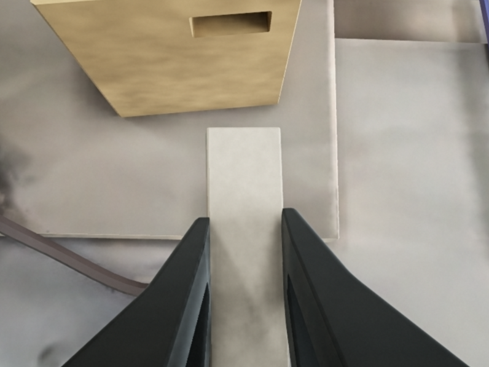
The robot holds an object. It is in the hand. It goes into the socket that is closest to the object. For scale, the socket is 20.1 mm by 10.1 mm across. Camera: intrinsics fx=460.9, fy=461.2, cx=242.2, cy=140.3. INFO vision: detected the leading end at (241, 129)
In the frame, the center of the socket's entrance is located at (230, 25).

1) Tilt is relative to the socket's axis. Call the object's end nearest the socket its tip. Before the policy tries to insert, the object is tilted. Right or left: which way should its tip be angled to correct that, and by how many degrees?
Left, 4 degrees
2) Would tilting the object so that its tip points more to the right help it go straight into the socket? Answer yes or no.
no
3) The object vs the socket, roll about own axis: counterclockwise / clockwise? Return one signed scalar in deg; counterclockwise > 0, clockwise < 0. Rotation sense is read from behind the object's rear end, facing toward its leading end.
-6
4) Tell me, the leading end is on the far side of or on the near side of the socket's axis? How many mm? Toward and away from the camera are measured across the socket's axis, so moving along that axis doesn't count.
Far side, 6.8 mm
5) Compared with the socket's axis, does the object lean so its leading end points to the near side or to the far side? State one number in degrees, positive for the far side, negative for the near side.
-7
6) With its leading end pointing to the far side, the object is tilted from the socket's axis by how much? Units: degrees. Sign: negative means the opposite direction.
-7
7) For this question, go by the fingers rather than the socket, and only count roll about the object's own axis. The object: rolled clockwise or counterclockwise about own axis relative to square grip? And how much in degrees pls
Clockwise, 7 deg
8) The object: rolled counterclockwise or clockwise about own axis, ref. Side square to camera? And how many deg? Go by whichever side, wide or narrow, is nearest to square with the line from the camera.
Clockwise, 7 deg
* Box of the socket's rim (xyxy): [188, 10, 272, 38]
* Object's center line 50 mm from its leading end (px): (247, 341)
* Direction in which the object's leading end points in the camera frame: [-0.03, -0.99, 0.16]
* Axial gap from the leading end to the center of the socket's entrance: 25.5 mm
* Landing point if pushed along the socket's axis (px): (233, 38)
